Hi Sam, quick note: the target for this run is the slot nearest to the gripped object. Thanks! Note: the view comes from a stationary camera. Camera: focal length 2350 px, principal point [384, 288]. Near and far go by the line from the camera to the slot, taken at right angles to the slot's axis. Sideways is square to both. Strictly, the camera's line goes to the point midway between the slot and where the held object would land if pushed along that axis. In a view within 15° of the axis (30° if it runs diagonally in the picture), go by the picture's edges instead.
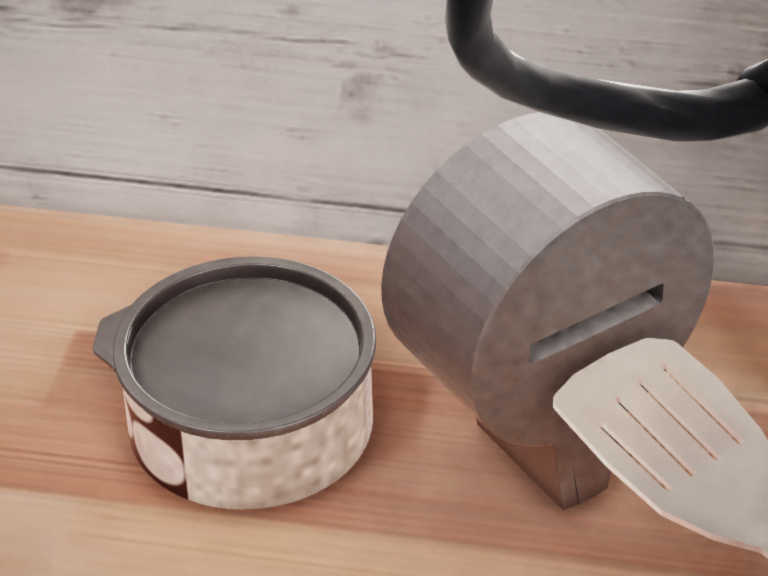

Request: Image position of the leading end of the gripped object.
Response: [600, 360]
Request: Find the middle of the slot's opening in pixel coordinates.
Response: [597, 323]
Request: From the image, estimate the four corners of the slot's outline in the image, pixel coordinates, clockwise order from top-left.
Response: [529, 344], [663, 282], [662, 303], [529, 365]
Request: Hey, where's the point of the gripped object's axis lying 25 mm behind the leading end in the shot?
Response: [666, 425]
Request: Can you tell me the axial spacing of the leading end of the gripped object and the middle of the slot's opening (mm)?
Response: 4.9 mm
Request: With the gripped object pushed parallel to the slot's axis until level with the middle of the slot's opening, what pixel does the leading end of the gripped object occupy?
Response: [587, 349]
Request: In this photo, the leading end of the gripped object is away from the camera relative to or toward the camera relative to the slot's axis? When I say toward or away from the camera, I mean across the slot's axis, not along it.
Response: away
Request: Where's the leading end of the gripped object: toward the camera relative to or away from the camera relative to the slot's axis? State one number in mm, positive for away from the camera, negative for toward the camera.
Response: +4.2
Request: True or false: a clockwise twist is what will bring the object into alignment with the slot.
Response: True
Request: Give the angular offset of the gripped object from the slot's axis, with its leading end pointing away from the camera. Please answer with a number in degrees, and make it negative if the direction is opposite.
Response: -2.7
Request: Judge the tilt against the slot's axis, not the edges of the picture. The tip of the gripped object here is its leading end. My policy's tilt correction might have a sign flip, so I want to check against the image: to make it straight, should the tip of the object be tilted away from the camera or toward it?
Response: The tip should be tilted away from the camera.
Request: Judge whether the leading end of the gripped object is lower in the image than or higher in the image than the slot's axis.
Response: lower
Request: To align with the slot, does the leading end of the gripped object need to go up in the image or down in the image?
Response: up
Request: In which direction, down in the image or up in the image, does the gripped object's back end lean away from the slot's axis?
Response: down
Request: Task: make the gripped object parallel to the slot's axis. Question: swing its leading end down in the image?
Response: yes
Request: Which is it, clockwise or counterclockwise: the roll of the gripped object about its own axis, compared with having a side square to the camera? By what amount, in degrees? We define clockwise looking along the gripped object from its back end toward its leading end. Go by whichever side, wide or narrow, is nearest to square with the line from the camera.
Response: clockwise, 27.5°
